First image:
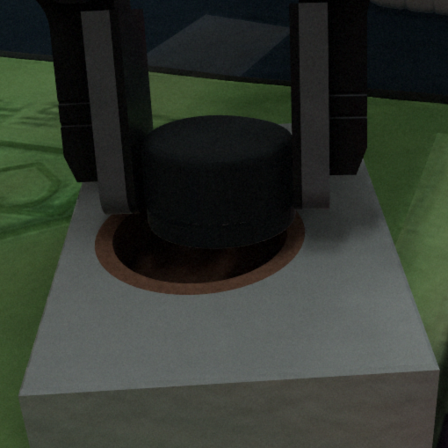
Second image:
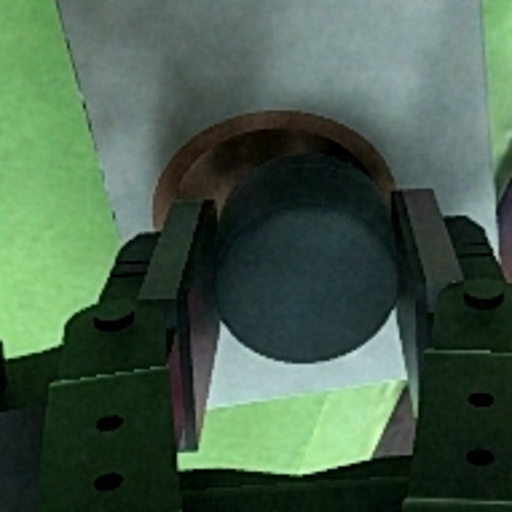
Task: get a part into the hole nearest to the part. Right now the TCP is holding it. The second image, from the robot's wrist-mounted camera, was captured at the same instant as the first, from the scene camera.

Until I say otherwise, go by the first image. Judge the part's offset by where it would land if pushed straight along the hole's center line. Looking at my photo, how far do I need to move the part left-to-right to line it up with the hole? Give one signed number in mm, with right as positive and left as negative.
-4.6 mm
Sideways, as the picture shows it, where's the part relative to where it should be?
Too far right
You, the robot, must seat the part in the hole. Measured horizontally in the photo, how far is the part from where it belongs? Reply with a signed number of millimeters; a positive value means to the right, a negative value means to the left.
+4.6 mm
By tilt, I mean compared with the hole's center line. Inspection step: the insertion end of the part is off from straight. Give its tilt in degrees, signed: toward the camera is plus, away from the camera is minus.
7°
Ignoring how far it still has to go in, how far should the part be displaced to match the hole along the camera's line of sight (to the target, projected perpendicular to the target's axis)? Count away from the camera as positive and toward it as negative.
+1.2 mm
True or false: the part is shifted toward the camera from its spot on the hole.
True
